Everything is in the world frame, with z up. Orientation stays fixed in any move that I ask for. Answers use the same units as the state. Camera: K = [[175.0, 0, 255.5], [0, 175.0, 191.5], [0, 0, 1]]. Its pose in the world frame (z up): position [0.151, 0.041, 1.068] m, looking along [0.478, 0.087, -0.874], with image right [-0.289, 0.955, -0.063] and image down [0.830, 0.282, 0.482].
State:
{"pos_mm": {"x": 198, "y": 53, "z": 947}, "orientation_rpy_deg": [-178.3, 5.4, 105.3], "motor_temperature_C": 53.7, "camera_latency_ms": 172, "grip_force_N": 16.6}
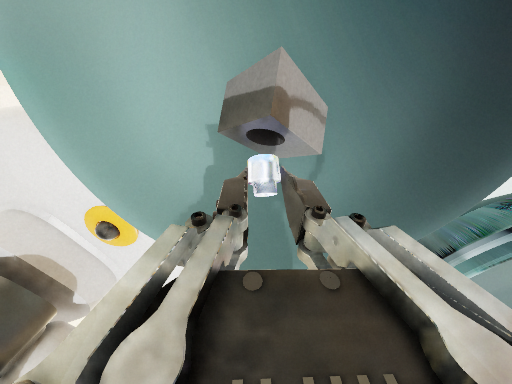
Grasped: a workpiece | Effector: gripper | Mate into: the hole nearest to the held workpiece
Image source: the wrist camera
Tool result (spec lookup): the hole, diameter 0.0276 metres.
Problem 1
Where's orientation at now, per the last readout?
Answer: [-178.3, 5.4, 105.3]
